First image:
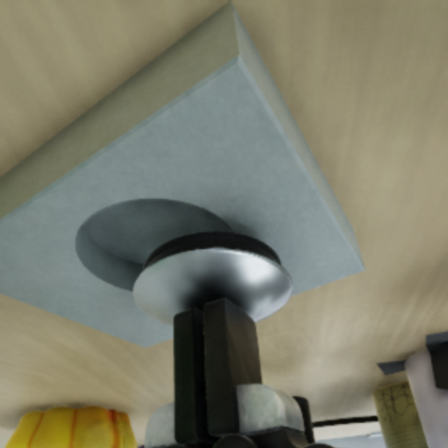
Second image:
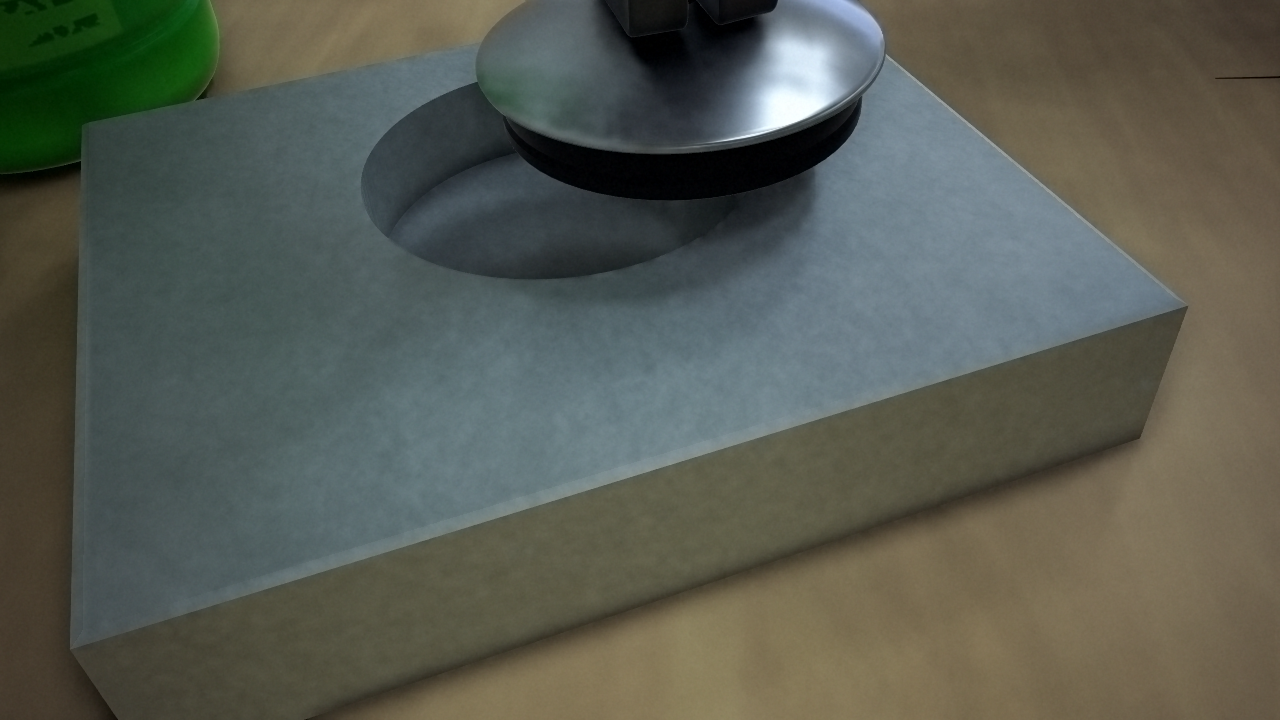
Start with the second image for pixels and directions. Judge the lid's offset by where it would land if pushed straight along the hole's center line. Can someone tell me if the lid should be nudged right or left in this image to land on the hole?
It should be nudged left.

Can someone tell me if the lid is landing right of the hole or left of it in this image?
It's landing right of it.

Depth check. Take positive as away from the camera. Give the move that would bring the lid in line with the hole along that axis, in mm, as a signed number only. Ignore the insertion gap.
+4.5

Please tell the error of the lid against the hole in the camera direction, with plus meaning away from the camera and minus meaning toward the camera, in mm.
-4.5 mm

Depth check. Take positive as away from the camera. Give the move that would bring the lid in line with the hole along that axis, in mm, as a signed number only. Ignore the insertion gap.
+4.5
